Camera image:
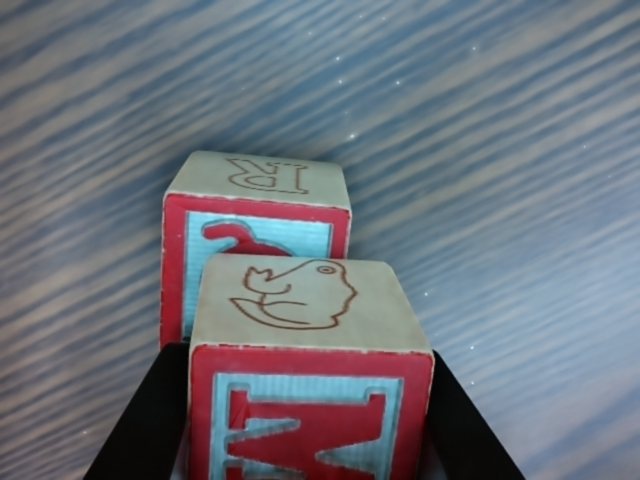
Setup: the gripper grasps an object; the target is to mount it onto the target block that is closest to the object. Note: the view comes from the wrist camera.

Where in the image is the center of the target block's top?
(252,286)
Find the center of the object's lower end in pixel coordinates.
(292,339)
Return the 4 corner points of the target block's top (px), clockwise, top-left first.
(161,189), (354,206), (333,373), (157,360)
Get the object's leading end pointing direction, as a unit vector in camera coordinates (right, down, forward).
[-0.09, -0.34, 0.93]
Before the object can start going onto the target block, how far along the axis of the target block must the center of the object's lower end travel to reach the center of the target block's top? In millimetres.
1.4 mm
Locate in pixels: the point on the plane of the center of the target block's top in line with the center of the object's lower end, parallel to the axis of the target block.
(292,335)
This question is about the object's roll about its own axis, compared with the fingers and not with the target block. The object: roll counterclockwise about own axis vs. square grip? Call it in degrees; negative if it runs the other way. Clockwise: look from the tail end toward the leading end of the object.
-1
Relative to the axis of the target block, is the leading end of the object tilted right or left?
left
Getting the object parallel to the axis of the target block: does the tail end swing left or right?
left
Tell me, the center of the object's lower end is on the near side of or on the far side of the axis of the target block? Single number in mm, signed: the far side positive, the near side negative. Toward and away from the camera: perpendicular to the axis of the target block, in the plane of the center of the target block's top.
8.4
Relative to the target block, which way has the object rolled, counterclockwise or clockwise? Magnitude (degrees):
counterclockwise, 1°
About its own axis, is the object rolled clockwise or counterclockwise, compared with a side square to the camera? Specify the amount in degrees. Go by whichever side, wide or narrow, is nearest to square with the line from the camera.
clockwise, 10°
